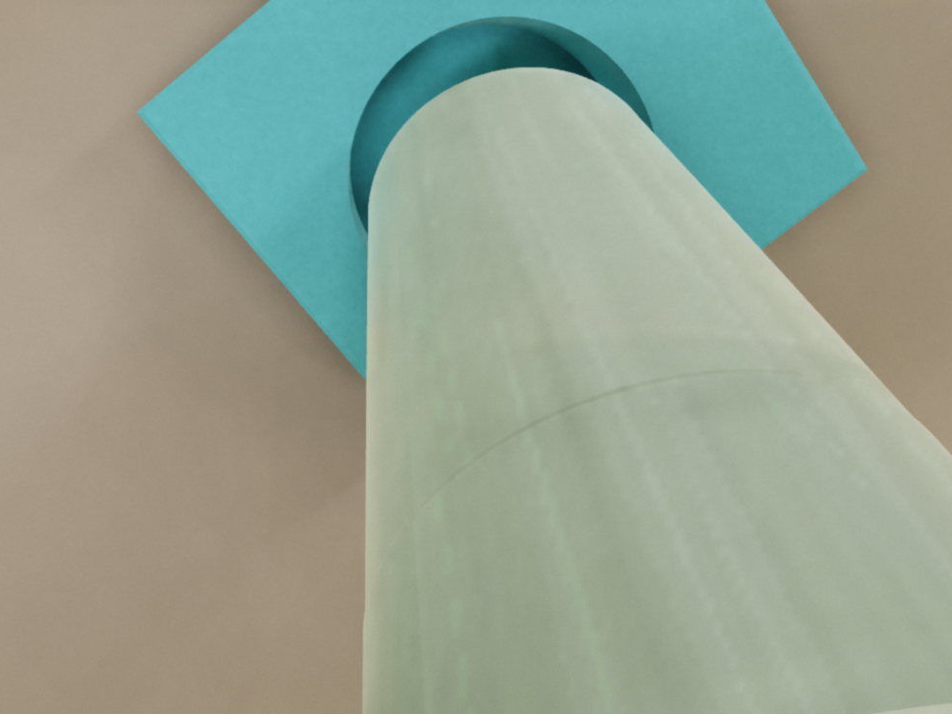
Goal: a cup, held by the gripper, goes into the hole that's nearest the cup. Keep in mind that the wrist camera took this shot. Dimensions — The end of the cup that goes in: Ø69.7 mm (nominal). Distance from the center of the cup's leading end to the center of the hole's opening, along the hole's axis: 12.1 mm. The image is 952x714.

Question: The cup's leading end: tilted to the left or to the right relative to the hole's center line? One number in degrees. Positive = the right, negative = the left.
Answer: -3

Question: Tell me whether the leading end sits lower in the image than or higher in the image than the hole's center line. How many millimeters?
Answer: 4.1 mm lower

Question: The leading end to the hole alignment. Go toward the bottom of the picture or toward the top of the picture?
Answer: Up

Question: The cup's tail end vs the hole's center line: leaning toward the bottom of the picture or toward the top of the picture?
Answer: Down

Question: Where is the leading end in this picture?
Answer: (514, 206)

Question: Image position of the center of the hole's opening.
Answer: (505, 182)

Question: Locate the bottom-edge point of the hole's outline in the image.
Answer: (503, 334)

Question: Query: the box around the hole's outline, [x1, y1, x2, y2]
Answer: [348, 17, 658, 334]

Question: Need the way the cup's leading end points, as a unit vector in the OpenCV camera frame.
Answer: [-0.14, -0.62, 0.77]

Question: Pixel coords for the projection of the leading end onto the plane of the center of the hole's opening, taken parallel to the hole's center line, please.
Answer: (506, 200)

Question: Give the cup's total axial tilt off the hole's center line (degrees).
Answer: 22

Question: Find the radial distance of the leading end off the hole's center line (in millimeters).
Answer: 4.1
